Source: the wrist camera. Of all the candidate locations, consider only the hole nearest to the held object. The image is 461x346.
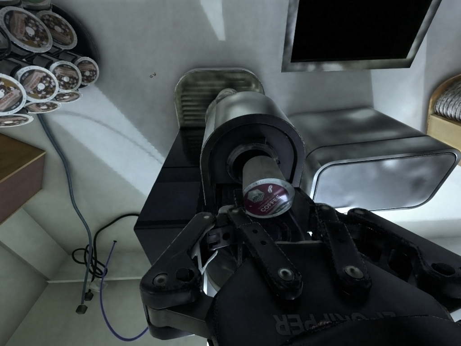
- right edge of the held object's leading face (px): [277, 165]
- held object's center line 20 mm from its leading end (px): [262, 181]
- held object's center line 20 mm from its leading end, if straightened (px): [263, 181]
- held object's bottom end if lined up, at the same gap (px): [253, 171]
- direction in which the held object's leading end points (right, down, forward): [-0.02, -0.61, 0.79]
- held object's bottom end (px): [260, 169]
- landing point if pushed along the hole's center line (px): [258, 166]
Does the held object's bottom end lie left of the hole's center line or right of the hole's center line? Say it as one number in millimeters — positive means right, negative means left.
6.8
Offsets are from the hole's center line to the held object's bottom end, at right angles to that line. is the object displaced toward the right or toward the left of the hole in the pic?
toward the right
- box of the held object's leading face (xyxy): [242, 155, 277, 183]
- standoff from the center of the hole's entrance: 7.6 mm
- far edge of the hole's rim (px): [257, 182]
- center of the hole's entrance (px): [252, 167]
